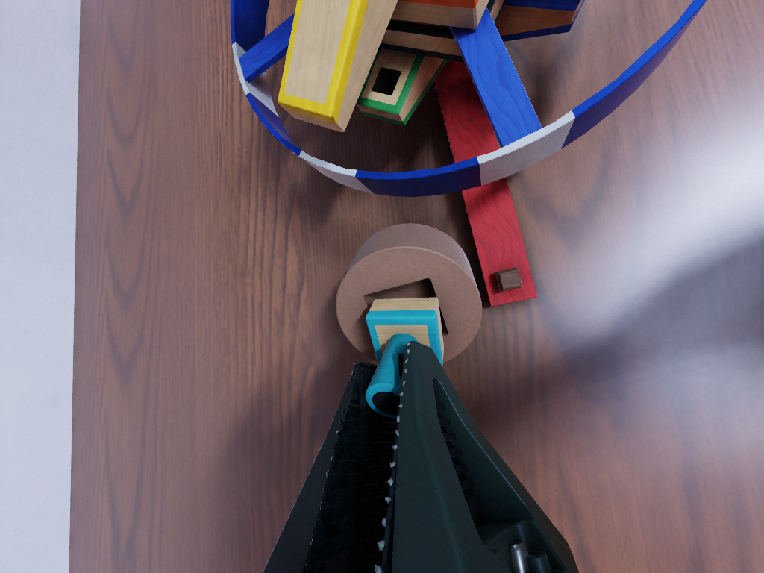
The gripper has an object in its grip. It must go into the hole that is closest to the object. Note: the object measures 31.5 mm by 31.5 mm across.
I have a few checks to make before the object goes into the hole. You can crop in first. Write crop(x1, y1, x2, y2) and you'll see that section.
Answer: crop(290, 220, 500, 430)
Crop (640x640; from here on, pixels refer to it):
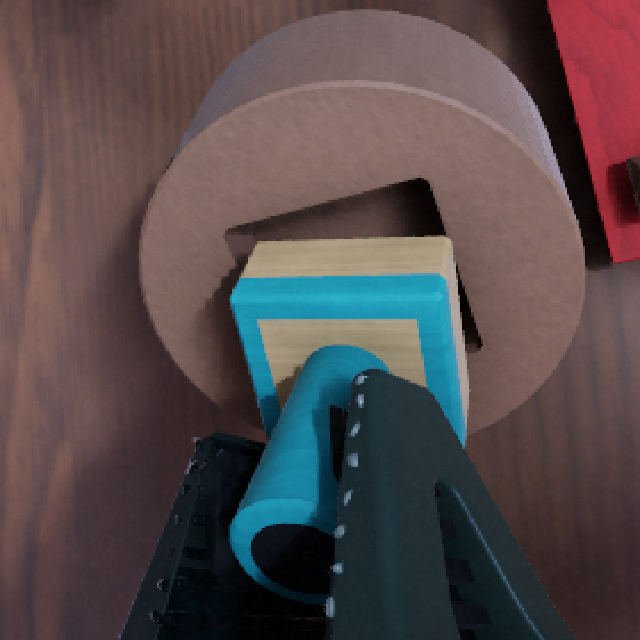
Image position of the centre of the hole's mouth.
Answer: (354, 291)
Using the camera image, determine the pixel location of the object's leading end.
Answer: (364, 315)
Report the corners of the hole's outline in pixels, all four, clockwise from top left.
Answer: (220, 230), (427, 175), (484, 350), (293, 390)
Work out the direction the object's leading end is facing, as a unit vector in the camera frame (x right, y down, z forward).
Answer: [0.24, -0.52, 0.82]
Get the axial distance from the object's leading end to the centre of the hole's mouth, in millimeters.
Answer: 5 mm
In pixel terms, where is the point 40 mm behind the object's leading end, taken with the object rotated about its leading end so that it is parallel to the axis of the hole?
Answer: (351, 504)
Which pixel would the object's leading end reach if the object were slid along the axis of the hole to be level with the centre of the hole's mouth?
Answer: (365, 296)
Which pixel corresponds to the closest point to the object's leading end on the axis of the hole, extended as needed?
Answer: (353, 310)
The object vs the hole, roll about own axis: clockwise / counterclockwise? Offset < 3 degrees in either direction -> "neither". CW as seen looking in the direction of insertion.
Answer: Clockwise
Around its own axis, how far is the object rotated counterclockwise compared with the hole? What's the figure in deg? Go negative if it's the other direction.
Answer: -10
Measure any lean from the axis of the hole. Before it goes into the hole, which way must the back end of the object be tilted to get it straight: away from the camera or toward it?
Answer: The back end must be tilted 4° toward the camera.
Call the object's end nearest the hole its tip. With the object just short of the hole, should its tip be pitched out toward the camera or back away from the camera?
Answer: Back away from the camera
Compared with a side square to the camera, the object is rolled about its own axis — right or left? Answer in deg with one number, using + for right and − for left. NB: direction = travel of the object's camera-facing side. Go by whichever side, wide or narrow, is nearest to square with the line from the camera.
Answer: -20
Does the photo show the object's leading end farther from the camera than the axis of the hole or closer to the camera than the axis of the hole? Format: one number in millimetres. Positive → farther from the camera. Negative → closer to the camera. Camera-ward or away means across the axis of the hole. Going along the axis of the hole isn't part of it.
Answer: 1
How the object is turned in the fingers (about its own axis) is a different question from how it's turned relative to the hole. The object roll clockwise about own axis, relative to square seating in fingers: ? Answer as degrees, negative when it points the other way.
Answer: 27
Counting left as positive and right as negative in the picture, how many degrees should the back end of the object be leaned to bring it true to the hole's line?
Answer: -6°
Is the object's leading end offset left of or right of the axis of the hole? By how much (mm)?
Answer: Right, 2 mm
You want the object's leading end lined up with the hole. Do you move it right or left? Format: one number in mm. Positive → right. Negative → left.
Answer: -2
